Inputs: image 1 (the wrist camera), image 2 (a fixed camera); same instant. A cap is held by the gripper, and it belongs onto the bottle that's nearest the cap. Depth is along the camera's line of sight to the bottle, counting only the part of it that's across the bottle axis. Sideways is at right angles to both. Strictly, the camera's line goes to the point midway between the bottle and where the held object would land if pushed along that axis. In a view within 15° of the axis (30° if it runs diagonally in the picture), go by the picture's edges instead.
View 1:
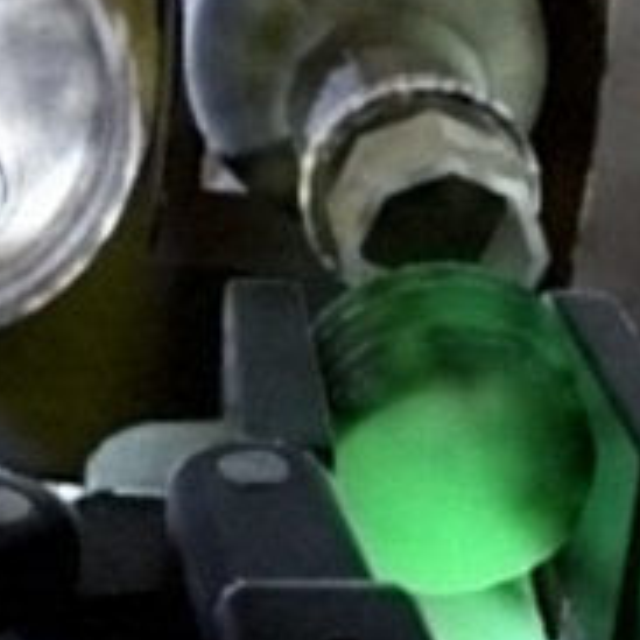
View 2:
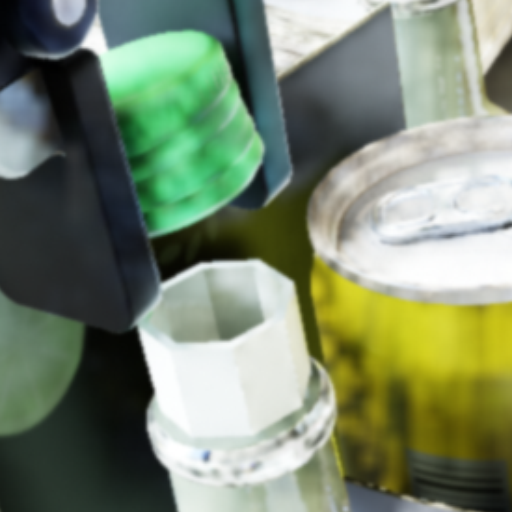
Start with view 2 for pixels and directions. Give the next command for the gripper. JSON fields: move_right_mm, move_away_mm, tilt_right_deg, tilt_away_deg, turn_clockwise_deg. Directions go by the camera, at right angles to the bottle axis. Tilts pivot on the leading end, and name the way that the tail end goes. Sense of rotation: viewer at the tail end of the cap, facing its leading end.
{"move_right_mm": 2.0, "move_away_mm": -5.8, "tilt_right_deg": 9, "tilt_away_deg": -8, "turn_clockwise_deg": 0}
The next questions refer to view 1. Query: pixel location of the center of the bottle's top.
(444, 258)
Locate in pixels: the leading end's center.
(429, 369)
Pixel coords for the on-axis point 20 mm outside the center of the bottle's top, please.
(478, 347)
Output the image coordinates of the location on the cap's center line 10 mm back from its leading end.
(443, 440)
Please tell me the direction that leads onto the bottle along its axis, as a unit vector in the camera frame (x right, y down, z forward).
[0.02, -0.37, 0.93]
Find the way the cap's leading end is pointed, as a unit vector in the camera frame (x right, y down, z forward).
[0.02, -0.55, 0.84]
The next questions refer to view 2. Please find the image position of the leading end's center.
(172, 194)
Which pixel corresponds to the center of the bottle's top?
(214, 303)
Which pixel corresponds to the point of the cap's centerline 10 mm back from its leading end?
(142, 125)
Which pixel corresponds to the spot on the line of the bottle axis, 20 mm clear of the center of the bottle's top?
(183, 168)
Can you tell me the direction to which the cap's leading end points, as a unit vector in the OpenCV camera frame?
[0.35, 0.84, 0.41]
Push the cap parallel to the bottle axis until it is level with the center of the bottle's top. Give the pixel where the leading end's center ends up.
(193, 283)
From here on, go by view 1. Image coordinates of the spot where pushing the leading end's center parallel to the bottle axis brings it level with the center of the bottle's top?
(410, 308)
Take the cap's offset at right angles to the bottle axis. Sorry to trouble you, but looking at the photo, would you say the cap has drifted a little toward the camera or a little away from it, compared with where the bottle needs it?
away
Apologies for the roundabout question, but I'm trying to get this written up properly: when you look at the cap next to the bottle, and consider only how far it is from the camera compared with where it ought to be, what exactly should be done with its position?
Move it closer to the camera
